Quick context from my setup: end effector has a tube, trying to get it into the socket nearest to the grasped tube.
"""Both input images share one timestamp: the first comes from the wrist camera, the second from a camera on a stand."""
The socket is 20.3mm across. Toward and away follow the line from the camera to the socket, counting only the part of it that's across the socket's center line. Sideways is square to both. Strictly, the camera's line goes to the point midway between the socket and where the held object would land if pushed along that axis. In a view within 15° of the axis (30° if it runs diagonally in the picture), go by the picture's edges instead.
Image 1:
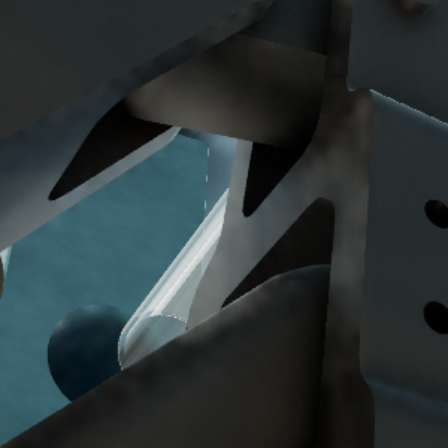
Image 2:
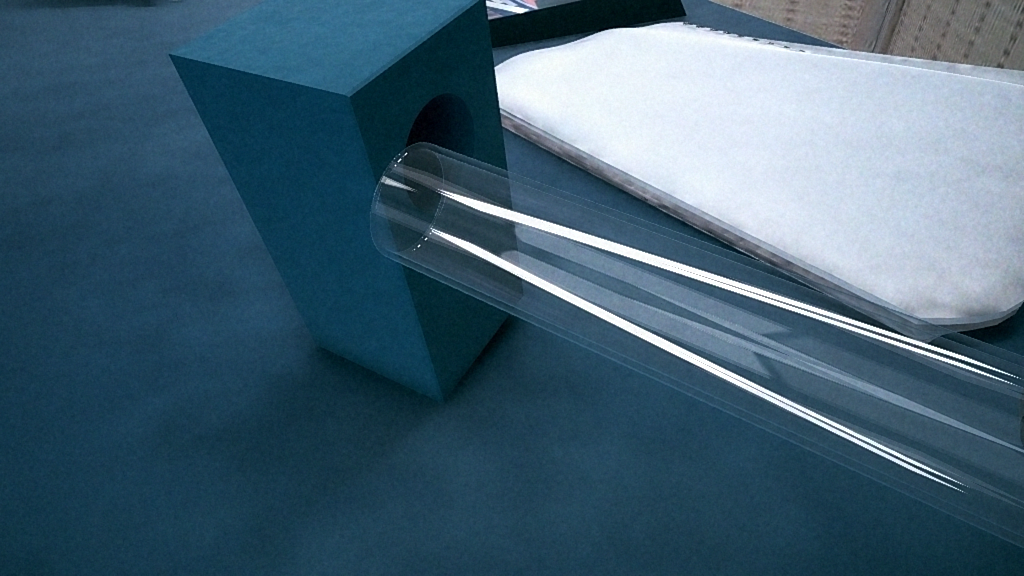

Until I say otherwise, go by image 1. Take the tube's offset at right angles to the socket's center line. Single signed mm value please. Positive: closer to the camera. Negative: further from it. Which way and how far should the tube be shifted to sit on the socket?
7

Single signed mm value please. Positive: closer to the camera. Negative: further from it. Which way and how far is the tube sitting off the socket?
-7

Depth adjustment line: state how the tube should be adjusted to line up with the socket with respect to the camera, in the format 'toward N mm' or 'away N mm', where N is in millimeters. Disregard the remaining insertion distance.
toward 7 mm

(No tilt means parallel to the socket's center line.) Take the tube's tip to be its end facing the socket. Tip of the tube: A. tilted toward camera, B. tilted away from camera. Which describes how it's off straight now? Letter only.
A

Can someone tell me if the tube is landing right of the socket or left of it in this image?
It's landing right of it.

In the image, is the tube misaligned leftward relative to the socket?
No

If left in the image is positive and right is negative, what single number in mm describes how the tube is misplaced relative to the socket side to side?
-8 mm
